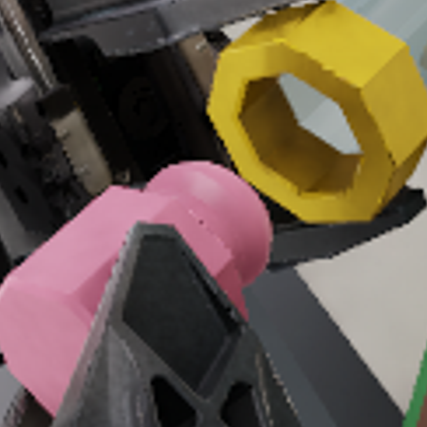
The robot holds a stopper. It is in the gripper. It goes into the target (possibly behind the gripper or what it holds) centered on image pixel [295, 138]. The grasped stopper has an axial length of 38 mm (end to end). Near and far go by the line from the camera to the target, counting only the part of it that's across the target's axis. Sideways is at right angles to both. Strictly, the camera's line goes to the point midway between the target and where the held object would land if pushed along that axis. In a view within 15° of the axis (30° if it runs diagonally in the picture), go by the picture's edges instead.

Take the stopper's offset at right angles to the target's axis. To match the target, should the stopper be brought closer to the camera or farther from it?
Farther

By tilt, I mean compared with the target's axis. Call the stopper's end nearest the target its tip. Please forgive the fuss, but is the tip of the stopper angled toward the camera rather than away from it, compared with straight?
No

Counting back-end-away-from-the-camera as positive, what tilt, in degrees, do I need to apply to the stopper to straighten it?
6 degrees

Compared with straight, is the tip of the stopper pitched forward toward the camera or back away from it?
The tip is pitched back away from the camera.
